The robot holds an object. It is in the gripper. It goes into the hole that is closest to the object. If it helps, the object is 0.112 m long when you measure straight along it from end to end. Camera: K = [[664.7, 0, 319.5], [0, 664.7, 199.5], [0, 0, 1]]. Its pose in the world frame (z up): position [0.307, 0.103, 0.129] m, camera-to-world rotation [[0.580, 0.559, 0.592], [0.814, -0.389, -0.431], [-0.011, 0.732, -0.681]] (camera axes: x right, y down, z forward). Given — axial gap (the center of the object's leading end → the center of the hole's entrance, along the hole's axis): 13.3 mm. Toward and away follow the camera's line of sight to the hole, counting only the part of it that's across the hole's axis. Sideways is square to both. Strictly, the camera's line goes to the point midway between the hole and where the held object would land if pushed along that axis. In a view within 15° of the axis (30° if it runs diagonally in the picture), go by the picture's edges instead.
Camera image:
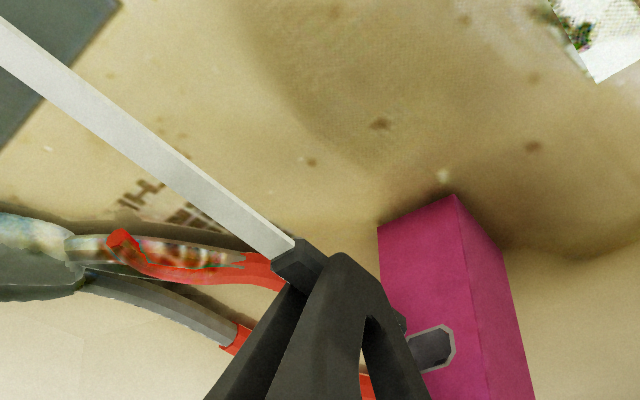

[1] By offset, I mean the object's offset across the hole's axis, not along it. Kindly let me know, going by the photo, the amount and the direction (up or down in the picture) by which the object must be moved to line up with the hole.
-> Up, 2.1 mm
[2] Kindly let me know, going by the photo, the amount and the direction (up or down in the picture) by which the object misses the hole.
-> Down, 2.1 mm
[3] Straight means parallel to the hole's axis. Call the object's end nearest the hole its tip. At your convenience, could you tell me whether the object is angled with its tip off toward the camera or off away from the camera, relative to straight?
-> Toward
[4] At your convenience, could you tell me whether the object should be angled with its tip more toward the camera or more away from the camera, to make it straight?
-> Away
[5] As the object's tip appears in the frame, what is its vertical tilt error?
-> Tip tilted up
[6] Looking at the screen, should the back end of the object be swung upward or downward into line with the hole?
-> upward
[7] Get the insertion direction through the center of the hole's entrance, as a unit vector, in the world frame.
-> [1.00, 0.00, 0.00]
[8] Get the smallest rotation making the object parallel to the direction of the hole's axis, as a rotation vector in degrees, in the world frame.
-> [0, 1, -5]
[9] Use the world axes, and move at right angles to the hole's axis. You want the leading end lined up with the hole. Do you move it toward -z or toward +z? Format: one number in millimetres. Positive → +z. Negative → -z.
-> -1.5
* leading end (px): (393, 333)
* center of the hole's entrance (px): (426, 350)
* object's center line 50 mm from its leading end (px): (239, 219)
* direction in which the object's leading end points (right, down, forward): [0.65, 0.54, 0.54]
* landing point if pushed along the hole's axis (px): (421, 357)
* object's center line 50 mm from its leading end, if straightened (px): (255, 215)
